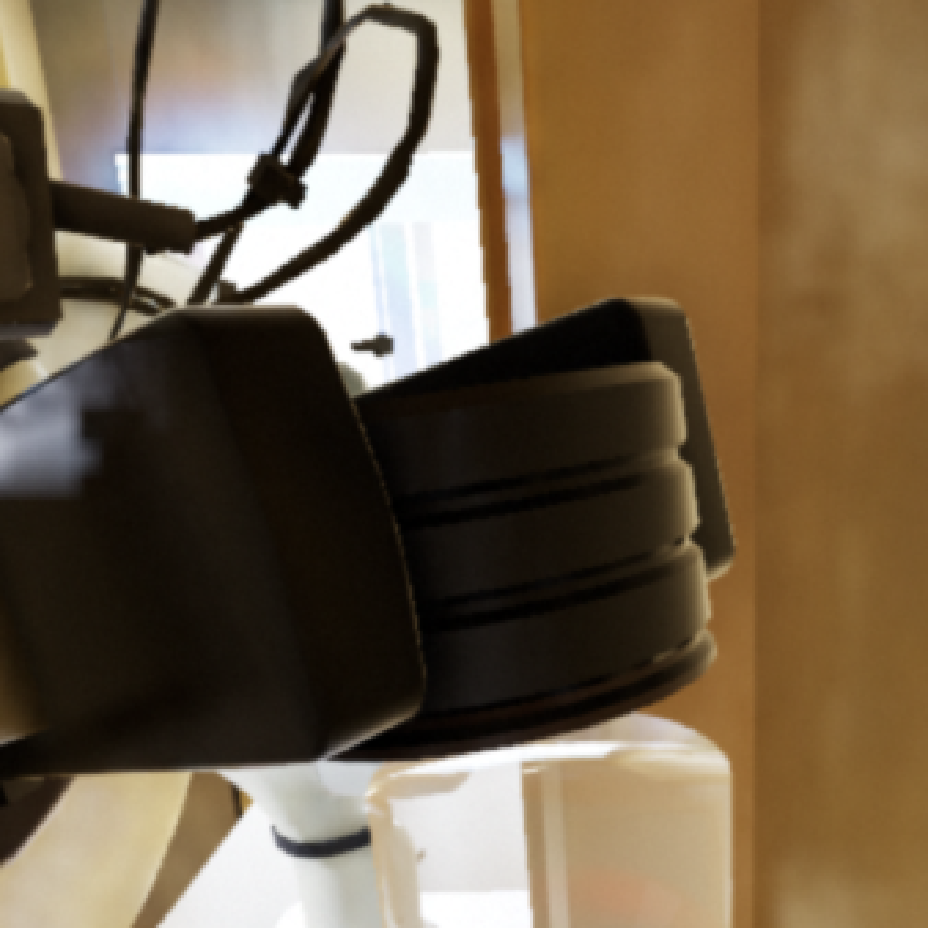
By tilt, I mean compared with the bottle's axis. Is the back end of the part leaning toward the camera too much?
No
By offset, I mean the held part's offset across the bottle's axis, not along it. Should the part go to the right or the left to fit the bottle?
It should go to the right.
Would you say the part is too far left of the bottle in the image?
Yes
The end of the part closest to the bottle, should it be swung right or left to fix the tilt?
It should be swung left.
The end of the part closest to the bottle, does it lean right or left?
It leans right.
